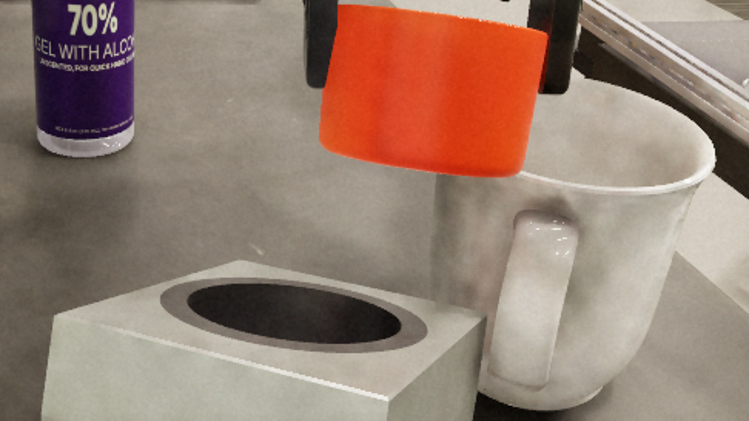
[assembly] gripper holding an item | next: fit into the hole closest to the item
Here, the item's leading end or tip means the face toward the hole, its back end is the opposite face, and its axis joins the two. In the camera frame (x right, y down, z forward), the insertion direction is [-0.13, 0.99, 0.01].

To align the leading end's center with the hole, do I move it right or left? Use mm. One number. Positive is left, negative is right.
26.0

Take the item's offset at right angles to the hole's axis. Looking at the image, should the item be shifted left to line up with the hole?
Yes

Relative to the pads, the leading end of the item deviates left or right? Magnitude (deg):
Left, 7 degrees

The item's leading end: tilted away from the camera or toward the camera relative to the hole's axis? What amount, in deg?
0 degrees

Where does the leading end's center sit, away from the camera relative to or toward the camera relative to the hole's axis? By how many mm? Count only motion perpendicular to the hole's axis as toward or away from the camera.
Toward, 13.4 mm

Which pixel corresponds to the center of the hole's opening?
[295, 310]

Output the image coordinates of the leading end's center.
[418, 162]

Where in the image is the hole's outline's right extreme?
[401, 325]

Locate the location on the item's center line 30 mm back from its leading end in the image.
[435, 41]

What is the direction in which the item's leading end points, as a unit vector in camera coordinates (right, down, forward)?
[-0.14, 0.99, 0.02]

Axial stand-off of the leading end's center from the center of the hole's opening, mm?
43.9 mm

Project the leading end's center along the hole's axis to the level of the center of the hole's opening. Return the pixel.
[394, 338]

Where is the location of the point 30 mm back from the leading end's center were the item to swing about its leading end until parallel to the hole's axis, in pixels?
[435, 41]
